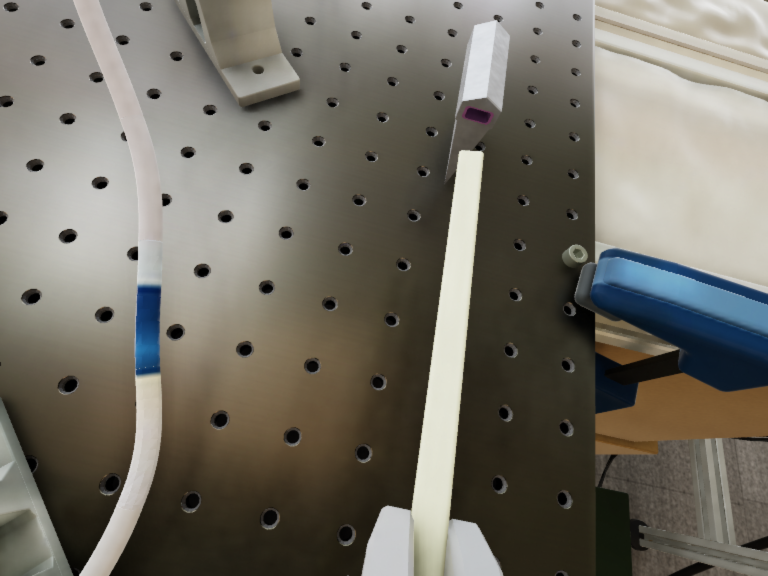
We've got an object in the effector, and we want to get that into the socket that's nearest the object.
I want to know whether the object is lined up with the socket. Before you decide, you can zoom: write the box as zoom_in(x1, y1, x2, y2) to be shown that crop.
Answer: zoom_in(350, 20, 600, 270)
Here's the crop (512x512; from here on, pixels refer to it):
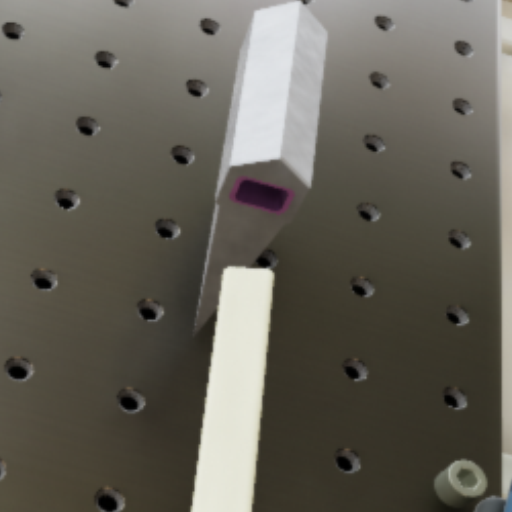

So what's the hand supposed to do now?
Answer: Swing the object's rear end 4° to the far side, pivoting on its leading end. Roll it 15° clockwise, as seen from its rear end. Move the object 8.5 mm to the far side. Then slide it straight in.

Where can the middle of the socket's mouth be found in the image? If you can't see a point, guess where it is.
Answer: (261, 195)

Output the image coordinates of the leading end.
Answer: (248, 275)

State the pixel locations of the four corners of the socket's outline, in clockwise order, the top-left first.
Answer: (242, 178), (290, 191), (279, 212), (233, 199)

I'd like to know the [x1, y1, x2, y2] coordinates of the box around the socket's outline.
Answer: [233, 178, 290, 212]

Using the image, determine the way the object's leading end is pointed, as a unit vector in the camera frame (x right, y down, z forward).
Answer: [0.18, -0.87, 0.46]

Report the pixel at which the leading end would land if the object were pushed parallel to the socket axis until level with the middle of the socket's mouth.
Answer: (264, 156)
